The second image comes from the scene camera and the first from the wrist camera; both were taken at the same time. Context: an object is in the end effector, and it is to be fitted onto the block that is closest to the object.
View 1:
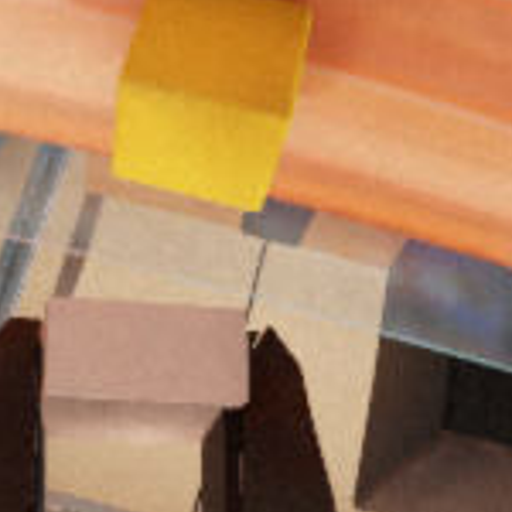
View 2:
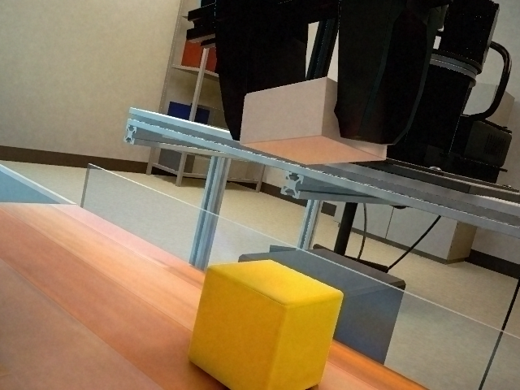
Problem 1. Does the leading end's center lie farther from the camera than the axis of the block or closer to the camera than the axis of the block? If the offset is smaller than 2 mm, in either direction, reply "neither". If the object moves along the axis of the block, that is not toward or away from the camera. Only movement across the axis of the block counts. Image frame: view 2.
neither
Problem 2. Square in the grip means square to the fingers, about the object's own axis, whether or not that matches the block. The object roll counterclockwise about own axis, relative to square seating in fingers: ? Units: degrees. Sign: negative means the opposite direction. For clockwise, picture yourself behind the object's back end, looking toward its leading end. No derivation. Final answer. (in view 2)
-5.7
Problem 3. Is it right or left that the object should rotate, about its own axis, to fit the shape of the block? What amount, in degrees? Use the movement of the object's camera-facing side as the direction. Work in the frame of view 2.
6.4 deg right
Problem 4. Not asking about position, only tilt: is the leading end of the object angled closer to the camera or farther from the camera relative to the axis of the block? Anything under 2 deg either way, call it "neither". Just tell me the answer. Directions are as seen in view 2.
Closer
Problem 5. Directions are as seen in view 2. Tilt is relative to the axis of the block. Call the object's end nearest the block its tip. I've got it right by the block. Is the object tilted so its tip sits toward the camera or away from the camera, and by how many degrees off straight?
Tip toward the camera, 13.2°
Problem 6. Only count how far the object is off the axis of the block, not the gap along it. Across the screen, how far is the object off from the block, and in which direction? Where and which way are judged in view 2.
1 mm to the right
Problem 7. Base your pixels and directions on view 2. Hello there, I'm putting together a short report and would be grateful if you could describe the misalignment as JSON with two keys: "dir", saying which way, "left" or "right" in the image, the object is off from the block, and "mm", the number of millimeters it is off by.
{"dir": "right", "mm": 1}
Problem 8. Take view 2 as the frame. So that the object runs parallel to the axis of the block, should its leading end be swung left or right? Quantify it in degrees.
7.9 deg left
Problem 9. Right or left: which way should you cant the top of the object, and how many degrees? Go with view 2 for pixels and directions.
Right, 7.9 degrees
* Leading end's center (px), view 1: (132, 333)
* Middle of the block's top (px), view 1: (193, 151)
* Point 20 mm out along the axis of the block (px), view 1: (168, 244)
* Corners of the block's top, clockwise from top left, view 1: (116, 77), (293, 121), (259, 216), (108, 178)
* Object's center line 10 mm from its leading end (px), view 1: (131, 395)
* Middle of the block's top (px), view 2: (276, 278)
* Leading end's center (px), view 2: (312, 152)
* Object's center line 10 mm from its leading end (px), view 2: (315, 117)
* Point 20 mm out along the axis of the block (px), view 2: (293, 211)
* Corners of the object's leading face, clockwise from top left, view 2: (238, 144), (321, 135), (386, 160), (305, 164)
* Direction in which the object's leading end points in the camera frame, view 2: [-0.11, 0.99, -0.11]
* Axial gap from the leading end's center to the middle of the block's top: 37 mm
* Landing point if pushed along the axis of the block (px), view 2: (281, 280)
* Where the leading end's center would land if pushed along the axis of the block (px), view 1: (184, 148)
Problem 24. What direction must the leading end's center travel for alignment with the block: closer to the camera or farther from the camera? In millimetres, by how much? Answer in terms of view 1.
0 mm
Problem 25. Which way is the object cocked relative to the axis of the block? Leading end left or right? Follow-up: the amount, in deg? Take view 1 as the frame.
14.2 deg left
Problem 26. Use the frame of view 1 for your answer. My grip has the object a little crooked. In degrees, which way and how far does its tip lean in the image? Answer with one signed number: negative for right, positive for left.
14.2°
